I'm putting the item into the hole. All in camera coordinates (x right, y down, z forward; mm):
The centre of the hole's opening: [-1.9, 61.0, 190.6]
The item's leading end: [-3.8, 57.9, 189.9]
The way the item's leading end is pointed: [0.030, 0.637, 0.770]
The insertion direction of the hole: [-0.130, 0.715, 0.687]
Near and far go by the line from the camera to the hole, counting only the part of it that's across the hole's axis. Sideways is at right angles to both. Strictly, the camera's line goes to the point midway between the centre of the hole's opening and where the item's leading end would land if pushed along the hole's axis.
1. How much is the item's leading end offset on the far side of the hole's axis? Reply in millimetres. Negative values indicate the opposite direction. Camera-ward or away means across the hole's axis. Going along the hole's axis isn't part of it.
1
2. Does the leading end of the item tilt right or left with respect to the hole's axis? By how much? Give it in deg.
Right, 8°
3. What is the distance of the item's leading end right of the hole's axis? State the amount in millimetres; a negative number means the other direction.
-2
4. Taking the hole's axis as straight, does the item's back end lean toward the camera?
Yes
